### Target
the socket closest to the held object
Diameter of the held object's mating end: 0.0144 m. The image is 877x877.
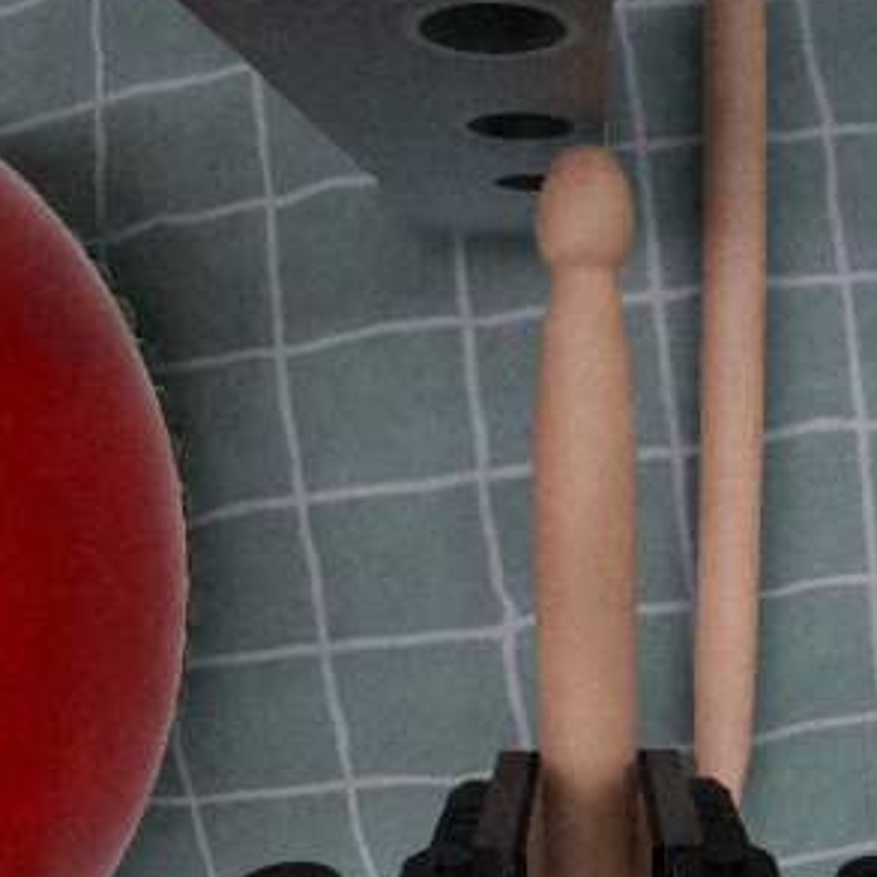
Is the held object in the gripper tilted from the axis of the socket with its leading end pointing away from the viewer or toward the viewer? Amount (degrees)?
toward, 1°

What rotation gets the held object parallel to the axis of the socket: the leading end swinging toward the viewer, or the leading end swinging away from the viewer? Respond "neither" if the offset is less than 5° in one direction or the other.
neither

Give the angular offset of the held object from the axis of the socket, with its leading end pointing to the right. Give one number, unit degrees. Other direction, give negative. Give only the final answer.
-1

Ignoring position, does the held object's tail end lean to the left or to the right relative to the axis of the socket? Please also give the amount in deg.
right, 1°

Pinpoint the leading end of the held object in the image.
(585, 145)

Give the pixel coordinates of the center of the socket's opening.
(520, 126)

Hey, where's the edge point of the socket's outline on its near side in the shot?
(519, 112)

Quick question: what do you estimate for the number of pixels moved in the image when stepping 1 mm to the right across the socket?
6.9

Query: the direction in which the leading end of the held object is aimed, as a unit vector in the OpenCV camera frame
[0.00, -0.99, -0.15]

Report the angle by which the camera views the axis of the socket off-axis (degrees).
75°

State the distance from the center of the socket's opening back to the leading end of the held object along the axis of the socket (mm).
3 mm

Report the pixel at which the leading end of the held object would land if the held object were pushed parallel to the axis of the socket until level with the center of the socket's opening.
(586, 127)
